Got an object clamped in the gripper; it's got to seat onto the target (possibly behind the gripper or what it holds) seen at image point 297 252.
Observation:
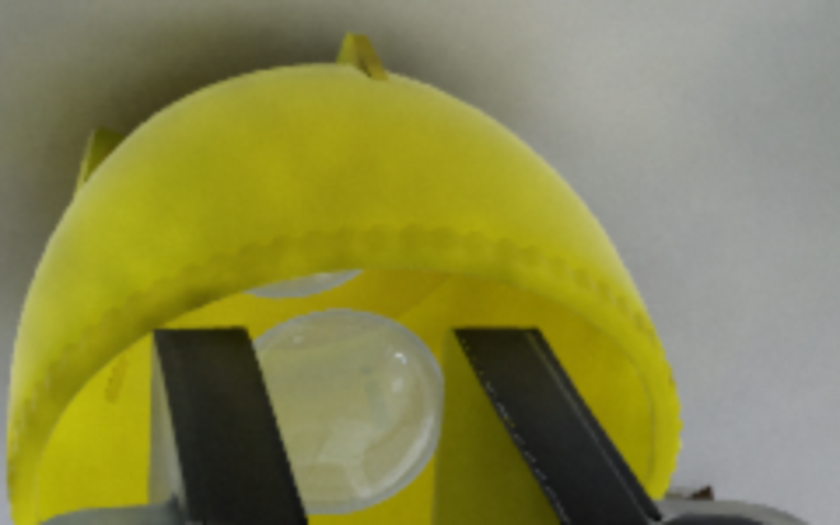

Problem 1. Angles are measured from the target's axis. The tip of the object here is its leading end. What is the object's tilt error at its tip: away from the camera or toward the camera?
The tip is off by 8° away from the camera.
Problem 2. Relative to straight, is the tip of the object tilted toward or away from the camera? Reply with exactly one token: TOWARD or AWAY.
AWAY
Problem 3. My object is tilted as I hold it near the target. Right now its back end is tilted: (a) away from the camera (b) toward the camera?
b
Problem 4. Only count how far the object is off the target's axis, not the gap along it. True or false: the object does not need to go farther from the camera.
False
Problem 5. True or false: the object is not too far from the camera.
True
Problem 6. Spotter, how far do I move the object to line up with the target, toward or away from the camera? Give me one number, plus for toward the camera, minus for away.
-9.0 mm
